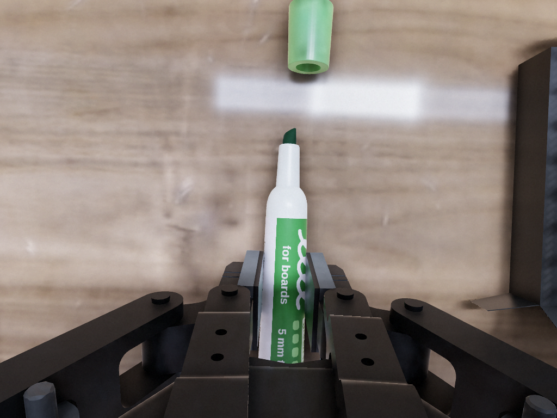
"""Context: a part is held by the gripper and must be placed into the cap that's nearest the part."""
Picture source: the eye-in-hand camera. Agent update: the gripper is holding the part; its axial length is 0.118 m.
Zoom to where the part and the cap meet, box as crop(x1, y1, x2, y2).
crop(190, 50, 380, 240)
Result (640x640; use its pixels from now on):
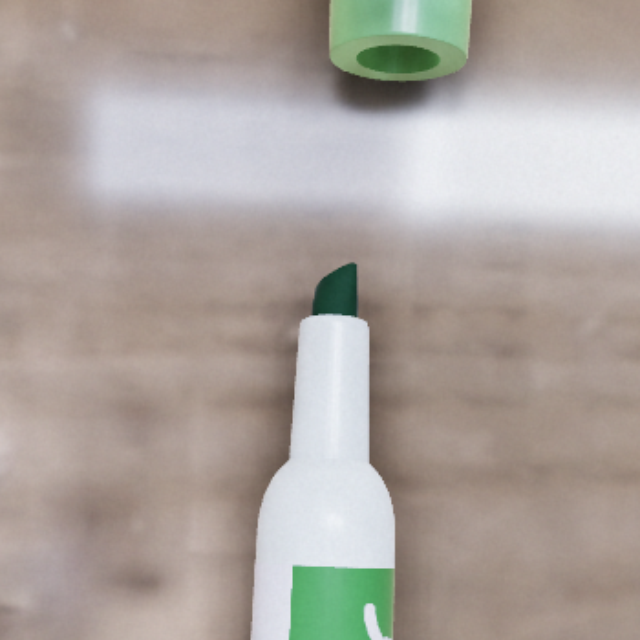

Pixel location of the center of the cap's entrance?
(398, 59)

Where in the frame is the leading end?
(343, 263)

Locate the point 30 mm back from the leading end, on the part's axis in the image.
(333, 521)

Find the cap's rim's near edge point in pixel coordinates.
(399, 44)

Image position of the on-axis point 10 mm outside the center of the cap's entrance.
(394, 148)

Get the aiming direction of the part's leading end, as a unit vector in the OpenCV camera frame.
[0.04, -1.00, 0.01]

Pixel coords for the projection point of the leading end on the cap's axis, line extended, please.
(388, 260)

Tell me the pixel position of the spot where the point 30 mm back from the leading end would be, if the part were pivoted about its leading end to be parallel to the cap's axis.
(331, 521)

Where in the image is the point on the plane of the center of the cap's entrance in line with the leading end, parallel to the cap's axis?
(352, 65)

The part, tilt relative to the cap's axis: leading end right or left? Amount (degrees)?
0°

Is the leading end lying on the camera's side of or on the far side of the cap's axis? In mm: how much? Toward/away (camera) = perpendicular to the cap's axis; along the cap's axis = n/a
Far side, 3 mm

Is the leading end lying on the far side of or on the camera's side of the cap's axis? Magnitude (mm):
Far side, 3 mm

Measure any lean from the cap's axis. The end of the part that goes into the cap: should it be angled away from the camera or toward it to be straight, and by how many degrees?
Toward the camera, 2°

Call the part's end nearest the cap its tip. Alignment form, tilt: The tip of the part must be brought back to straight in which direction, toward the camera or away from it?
The tip must be brought back 2° toward the camera.
